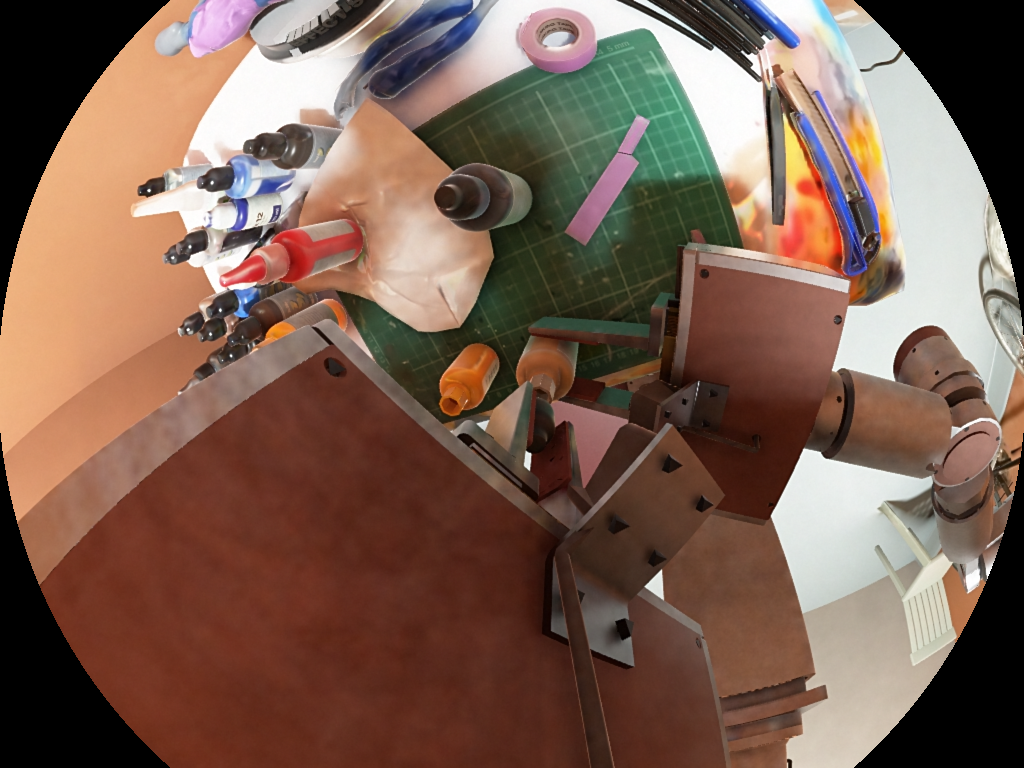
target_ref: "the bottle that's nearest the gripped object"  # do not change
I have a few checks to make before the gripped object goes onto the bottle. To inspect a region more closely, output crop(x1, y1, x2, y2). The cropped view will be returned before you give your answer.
crop(500, 360, 620, 480)
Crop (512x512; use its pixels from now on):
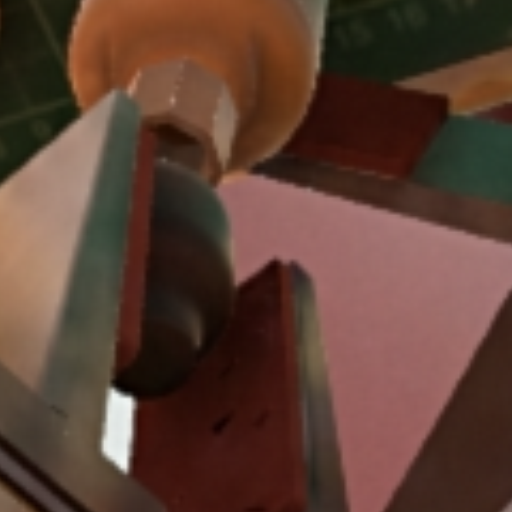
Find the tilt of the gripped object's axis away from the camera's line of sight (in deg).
26.1°
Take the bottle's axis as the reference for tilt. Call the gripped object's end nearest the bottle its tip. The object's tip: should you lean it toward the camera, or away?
toward
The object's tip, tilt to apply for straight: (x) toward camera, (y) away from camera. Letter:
x
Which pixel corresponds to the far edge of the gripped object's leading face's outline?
(125, 309)
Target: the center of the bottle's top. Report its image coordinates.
(163, 165)
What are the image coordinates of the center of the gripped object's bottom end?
(144, 235)
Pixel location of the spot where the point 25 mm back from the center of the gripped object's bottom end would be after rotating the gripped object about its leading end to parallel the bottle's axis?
(104, 374)
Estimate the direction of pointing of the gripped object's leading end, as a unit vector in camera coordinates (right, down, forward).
[0.05, -0.36, 0.93]
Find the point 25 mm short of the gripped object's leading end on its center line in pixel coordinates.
(145, 348)
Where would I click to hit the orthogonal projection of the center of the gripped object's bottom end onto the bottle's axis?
(142, 237)
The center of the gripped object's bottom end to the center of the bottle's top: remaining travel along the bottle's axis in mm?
15.8 mm
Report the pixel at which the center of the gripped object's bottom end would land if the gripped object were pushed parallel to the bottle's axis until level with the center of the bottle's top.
(164, 163)
